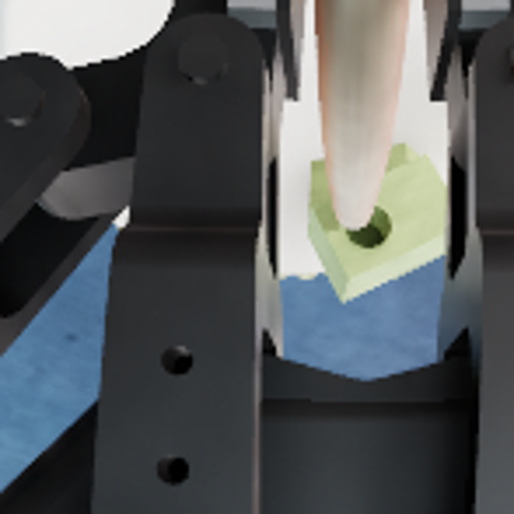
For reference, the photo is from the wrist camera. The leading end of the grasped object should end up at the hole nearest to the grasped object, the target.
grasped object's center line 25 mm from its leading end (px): (355, 179)
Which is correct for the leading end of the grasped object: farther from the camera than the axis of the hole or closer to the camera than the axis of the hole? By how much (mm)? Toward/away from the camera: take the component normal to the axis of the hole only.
1.2 mm farther
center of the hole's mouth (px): (368, 226)
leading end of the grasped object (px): (353, 214)
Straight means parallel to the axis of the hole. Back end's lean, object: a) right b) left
b
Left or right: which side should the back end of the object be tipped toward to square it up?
Right
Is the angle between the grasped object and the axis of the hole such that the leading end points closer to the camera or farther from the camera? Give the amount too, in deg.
2° closer
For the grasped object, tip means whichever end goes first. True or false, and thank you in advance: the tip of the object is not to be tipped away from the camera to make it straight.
False
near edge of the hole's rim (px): (362, 247)
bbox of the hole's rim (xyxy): [344, 204, 391, 248]
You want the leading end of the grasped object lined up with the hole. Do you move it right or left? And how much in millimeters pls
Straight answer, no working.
4.6 mm right
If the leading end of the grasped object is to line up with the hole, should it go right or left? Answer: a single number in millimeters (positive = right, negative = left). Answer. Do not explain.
4.6
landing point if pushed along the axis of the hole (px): (352, 217)
